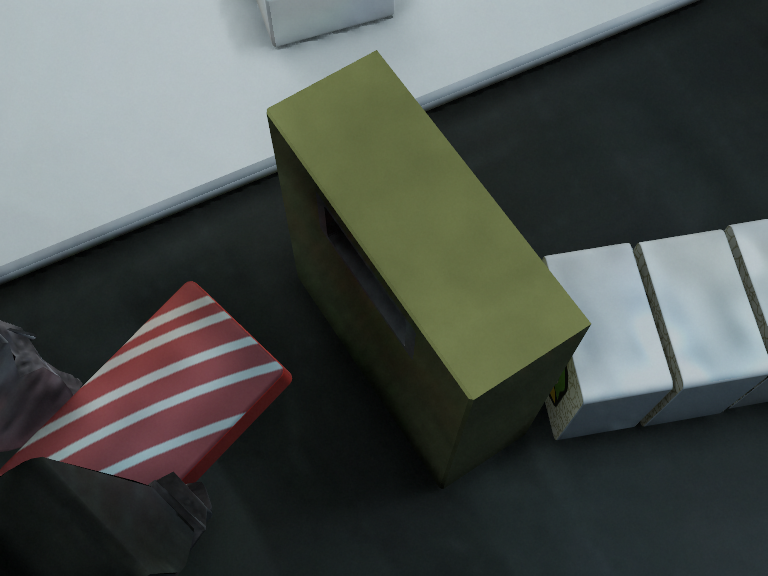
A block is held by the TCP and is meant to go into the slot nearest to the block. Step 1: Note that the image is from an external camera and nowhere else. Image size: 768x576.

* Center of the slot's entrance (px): (364, 276)
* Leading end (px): (243, 328)
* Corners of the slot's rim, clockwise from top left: (324, 205), (406, 322), (404, 346), (327, 236)
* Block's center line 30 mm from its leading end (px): (131, 442)
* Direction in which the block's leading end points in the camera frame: [0.69, -0.72, 0.12]
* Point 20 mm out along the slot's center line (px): (276, 328)
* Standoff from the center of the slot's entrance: 25.2 mm
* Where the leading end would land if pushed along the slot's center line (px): (353, 263)
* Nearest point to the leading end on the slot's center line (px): (253, 342)
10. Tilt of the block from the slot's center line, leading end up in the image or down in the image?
Up
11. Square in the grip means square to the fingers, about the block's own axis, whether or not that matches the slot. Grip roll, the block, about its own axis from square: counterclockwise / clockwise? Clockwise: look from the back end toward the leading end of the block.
Clockwise
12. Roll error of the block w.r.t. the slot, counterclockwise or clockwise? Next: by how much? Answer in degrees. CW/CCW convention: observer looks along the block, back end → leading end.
Clockwise, 4°
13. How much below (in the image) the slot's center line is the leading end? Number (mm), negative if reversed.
-3.3
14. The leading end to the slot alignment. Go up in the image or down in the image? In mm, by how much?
Down, 3.3 mm
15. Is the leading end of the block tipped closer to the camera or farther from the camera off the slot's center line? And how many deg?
Closer, 5°
